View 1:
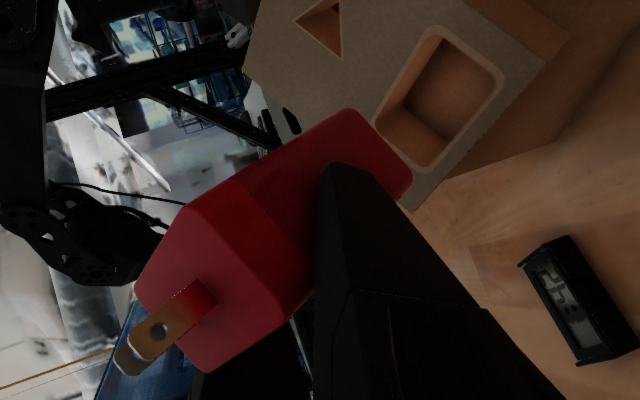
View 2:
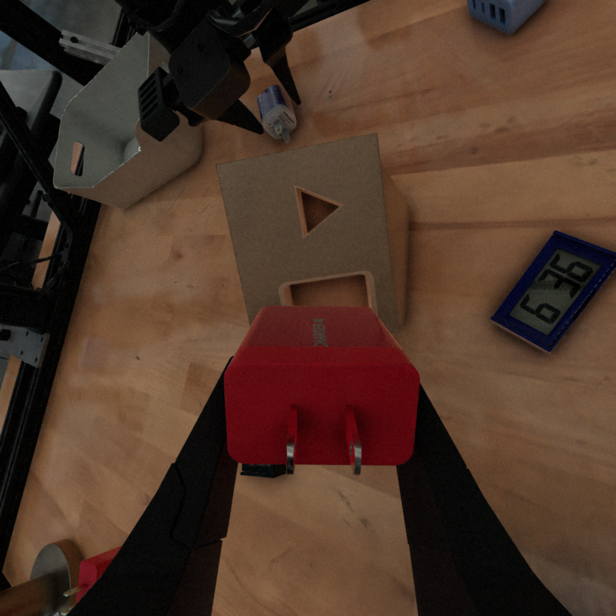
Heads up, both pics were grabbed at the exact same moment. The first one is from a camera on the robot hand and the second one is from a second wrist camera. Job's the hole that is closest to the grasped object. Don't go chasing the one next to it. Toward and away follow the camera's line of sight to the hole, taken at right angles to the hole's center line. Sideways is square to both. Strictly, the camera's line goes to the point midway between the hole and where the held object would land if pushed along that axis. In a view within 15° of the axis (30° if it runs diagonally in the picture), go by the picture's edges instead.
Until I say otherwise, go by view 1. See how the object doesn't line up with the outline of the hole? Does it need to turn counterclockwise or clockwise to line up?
counterclockwise
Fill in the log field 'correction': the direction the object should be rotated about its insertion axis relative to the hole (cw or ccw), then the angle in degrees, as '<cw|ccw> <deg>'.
ccw 10
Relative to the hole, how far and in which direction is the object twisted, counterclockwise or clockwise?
It's twisted 10° clockwise.
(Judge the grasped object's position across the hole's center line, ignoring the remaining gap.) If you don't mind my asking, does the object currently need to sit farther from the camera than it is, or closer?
closer
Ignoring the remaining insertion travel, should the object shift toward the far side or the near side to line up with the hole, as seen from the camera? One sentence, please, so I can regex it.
It should shift toward the near side.
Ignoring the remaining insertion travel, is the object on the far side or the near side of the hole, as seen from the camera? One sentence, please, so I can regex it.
It is on the far side.
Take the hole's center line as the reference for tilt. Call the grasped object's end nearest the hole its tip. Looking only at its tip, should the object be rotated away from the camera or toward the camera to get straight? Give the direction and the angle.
Toward the camera, 4°
